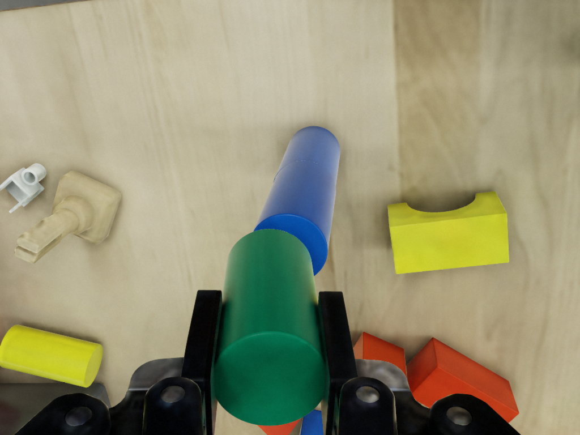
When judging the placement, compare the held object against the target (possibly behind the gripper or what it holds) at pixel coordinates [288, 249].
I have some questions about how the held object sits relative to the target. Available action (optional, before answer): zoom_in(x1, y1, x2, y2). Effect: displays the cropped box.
zoom_in(130, 145, 420, 435)
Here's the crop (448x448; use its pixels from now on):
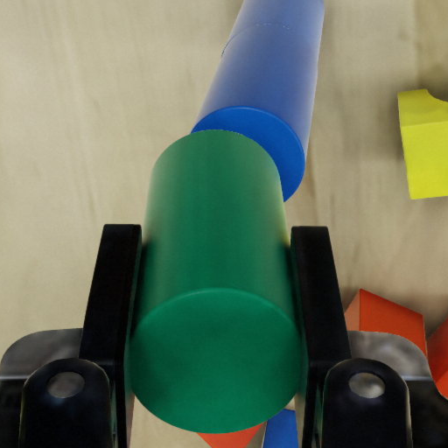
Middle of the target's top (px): (243, 162)
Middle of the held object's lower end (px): (214, 188)
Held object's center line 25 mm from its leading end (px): (215, 249)
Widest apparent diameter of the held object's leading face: 132 px
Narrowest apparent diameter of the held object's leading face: 115 px
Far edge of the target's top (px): (229, 212)
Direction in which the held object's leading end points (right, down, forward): [-0.04, -0.40, 0.92]
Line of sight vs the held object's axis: 29°
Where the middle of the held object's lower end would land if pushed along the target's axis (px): (225, 153)

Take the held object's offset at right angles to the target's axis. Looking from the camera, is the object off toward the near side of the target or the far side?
Near side

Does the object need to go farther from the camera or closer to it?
Farther from the camera, by 1.0 mm.

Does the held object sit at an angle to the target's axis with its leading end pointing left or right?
Left

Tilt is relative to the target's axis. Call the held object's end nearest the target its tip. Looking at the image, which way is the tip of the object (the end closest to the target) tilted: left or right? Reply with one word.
left

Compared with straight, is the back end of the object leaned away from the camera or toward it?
Toward the camera

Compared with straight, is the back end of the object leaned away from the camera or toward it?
Toward the camera
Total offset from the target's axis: 4.9 mm
